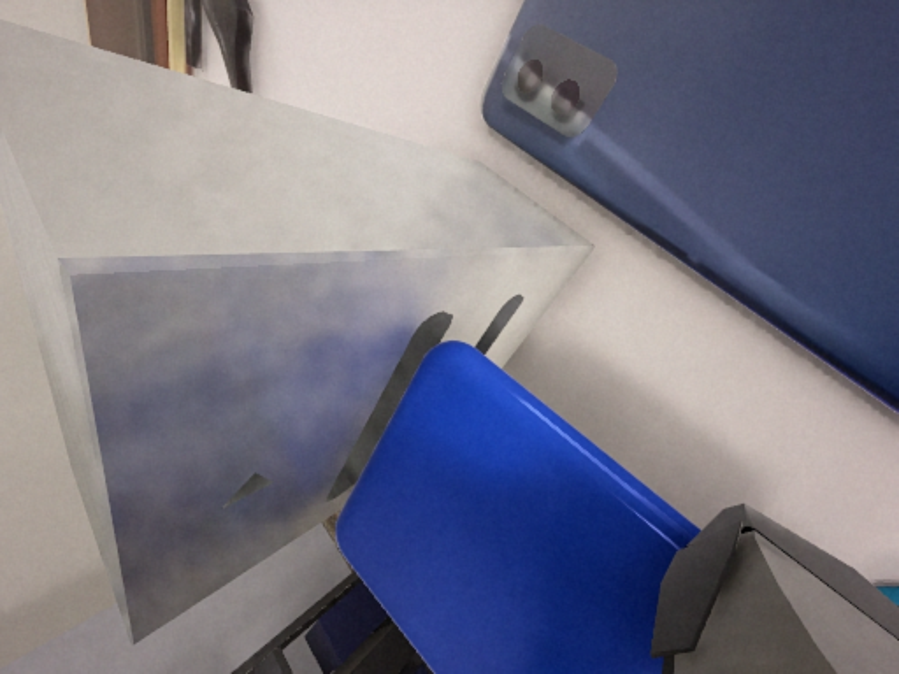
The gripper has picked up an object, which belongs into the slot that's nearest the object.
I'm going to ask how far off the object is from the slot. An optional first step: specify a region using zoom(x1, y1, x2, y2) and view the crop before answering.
zoom(240, 144, 770, 674)
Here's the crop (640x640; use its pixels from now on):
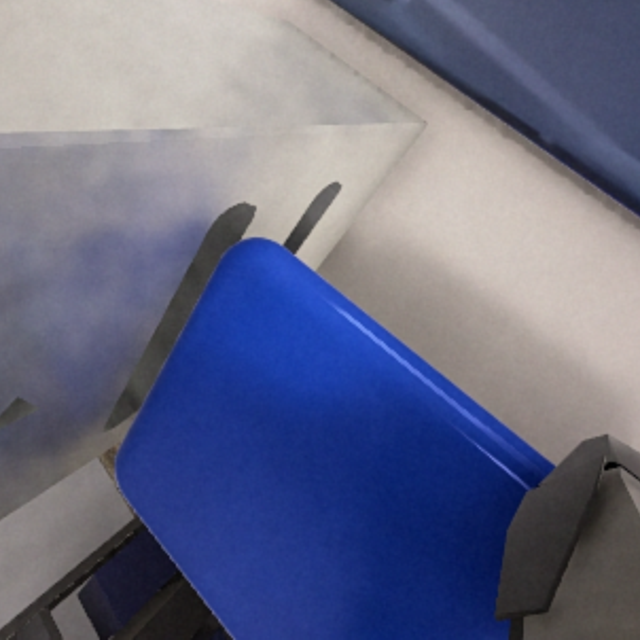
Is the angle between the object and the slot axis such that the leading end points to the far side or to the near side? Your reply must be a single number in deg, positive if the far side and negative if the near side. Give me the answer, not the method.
2
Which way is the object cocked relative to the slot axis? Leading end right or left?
Left
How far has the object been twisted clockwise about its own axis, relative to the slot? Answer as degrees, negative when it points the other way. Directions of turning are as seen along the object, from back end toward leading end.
7
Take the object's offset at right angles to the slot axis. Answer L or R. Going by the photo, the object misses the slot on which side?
L
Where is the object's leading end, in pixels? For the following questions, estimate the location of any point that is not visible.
(166, 362)
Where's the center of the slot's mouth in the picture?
(166, 339)
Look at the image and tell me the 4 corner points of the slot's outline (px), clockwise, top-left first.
(220, 208), (265, 198), (136, 414), (98, 437)
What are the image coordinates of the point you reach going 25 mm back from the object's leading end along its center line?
(251, 452)
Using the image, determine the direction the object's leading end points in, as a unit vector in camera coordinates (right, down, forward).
[-0.72, -0.59, 0.35]
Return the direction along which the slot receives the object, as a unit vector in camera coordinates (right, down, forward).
[-0.65, -0.67, 0.36]
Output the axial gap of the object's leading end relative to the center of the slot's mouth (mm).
4.1
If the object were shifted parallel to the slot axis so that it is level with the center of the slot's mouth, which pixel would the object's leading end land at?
(155, 347)
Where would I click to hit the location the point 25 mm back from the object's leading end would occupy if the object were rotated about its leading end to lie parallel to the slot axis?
(241, 463)
